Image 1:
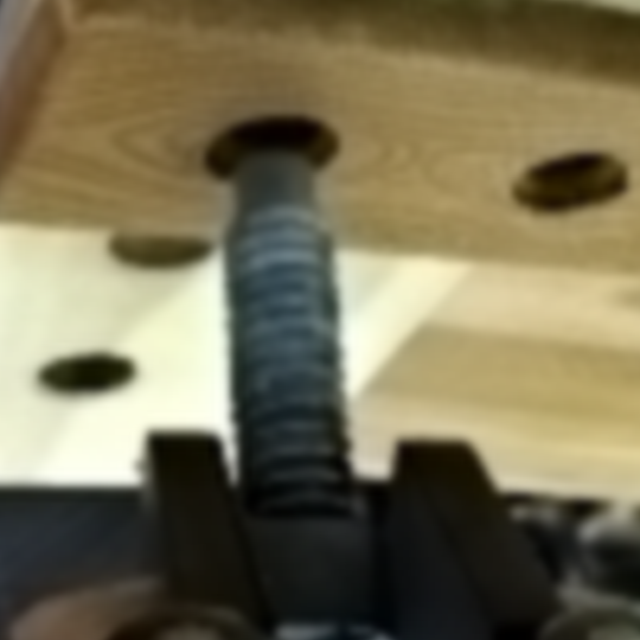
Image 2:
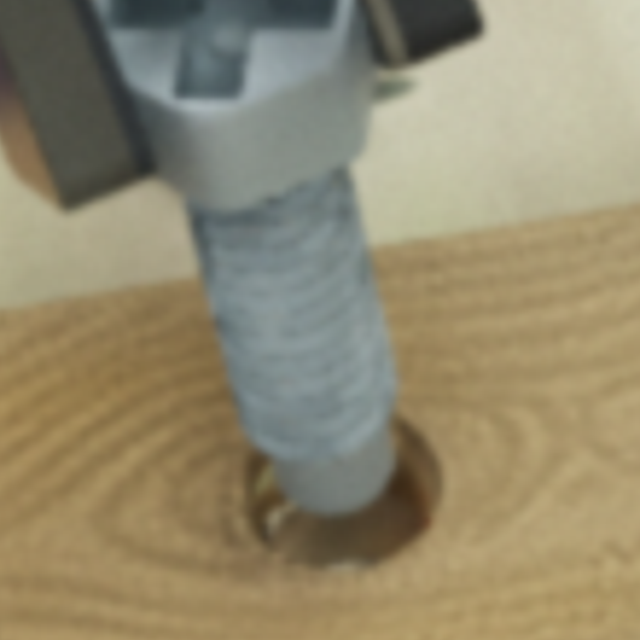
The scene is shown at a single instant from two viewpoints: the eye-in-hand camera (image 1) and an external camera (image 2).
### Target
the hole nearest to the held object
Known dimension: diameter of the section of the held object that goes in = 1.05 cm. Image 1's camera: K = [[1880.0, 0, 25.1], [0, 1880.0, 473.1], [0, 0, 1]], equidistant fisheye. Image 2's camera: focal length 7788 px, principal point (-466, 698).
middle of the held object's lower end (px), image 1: (272, 169)
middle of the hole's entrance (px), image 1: (271, 152)
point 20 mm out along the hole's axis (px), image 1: (295, 328)
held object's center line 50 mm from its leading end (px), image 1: (302, 634)
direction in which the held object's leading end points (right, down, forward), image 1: [0.01, -0.91, 0.42]
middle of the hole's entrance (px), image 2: (339, 486)
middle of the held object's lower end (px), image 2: (335, 469)
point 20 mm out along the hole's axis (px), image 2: (326, 324)
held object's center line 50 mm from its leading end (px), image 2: (227, 23)
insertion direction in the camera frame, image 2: [0.13, 0.52, 0.84]
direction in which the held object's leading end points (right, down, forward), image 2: [0.22, 0.55, 0.81]
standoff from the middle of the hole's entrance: 2 mm
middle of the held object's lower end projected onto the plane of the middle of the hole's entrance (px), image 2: (336, 486)
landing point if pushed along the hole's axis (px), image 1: (270, 151)
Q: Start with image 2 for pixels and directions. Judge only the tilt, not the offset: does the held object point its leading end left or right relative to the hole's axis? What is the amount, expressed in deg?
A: right, 5°
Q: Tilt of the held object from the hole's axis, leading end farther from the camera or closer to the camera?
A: closer
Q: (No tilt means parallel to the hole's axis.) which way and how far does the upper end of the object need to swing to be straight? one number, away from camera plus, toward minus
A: -2°
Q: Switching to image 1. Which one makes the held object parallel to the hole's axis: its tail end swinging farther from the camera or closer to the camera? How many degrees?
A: farther, 5°
